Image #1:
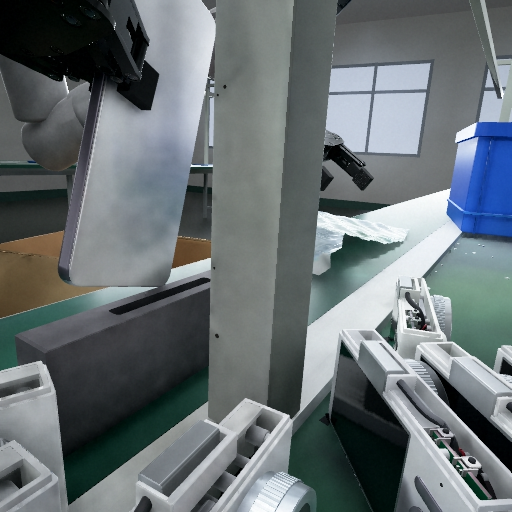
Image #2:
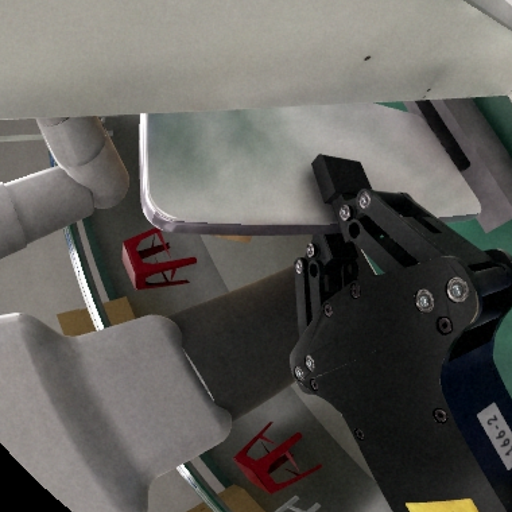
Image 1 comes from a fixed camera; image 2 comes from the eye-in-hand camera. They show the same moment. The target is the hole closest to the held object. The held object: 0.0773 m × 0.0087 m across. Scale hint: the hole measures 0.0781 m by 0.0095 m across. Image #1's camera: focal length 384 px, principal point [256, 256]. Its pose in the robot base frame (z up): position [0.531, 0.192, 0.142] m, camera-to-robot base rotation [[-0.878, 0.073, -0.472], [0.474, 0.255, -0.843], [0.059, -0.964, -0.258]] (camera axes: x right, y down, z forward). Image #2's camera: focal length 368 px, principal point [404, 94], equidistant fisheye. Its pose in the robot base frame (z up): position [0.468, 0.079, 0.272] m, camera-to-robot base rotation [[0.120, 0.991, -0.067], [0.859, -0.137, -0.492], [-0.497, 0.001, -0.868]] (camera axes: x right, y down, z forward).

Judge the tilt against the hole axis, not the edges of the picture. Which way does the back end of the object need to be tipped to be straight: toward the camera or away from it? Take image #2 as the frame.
The back end needs to be tipped toward the camera.
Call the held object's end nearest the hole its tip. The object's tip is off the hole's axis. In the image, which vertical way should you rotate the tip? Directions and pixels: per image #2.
Up
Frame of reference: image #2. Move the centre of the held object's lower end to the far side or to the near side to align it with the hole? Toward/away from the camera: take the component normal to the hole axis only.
far side
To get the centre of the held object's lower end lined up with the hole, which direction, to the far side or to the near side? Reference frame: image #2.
far side
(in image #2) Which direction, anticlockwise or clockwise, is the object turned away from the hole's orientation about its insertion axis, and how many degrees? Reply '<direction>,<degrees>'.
anticlockwise,9
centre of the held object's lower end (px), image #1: [120, 286]
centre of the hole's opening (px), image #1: [167, 293]
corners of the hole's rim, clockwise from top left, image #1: [106, 310], [203, 276], [214, 280], [118, 315]
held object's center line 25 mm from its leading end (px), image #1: [128, 240]
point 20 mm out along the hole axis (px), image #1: [167, 261]
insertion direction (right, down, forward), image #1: [-0.06, 0.96, 0.26]
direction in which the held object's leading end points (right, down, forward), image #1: [-0.18, 0.98, -0.01]
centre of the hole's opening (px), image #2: [433, 118]
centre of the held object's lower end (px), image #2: [448, 164]
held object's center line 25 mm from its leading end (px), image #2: [423, 162]
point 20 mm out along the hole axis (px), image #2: [419, 120]
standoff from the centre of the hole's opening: 12.1 mm
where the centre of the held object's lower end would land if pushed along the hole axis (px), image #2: [455, 161]
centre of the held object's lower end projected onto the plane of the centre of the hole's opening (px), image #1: [120, 307]
